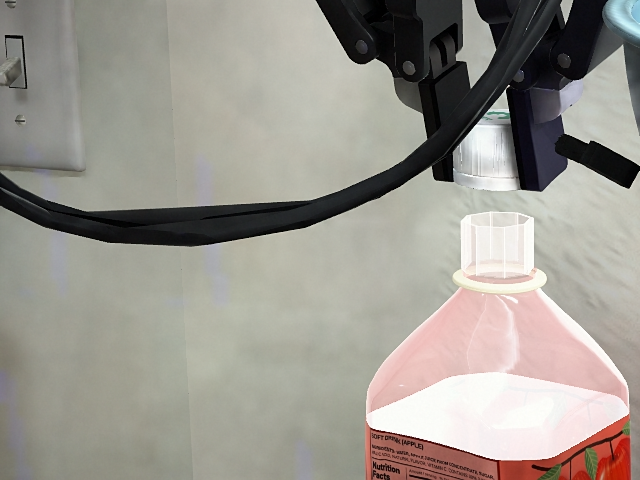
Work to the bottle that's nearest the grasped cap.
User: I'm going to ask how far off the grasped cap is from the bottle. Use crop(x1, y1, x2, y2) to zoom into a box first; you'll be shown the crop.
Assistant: crop(420, 100, 600, 280)
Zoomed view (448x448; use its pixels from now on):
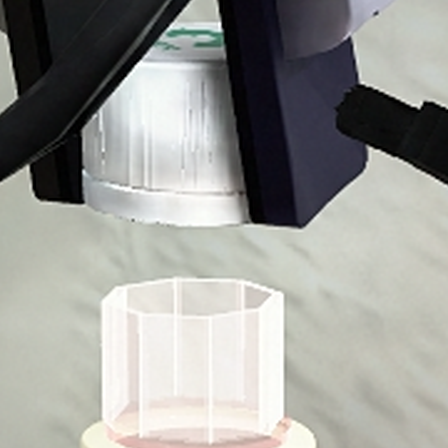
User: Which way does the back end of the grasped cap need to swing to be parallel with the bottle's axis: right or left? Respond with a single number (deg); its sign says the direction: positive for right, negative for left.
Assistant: 1
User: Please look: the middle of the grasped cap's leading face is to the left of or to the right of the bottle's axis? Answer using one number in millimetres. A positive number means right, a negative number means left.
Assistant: 1
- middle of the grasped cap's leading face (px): [198, 204]
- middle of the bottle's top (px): [191, 297]
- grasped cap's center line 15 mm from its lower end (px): [195, 98]
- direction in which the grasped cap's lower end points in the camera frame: [0.04, 0.97, 0.24]
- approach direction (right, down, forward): [0.03, 0.97, 0.24]
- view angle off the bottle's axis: 77 degrees
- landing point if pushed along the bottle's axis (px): [198, 290]
